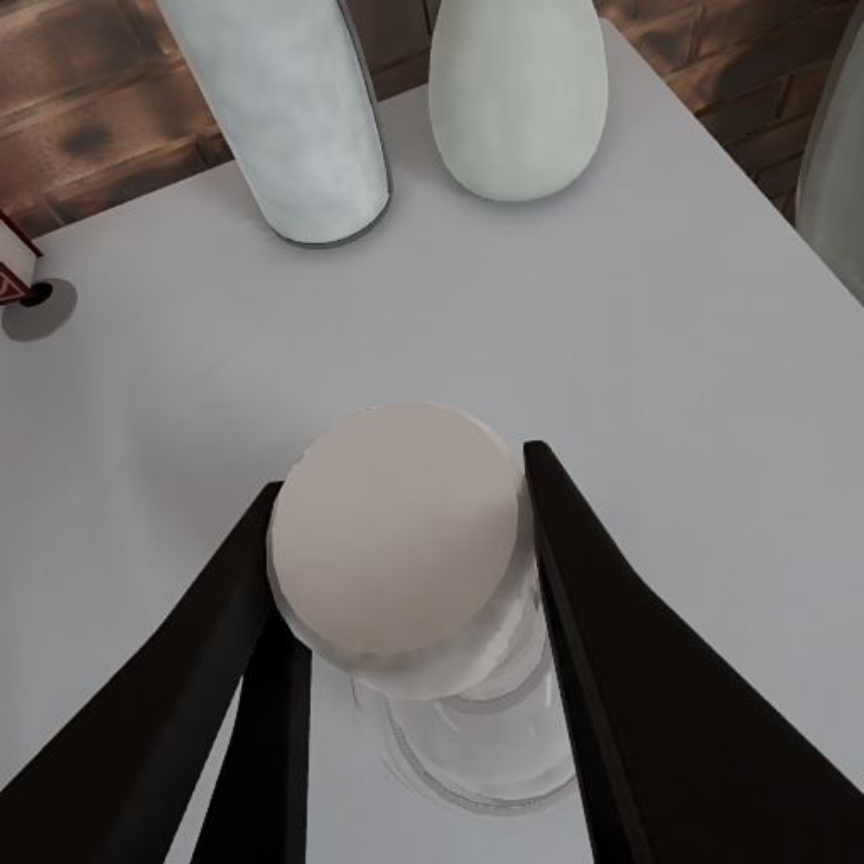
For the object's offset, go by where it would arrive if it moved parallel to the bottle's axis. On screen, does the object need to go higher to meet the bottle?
Yes

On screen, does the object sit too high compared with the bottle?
No

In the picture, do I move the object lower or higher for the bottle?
Move it higher in the picture.

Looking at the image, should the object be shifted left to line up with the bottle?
No
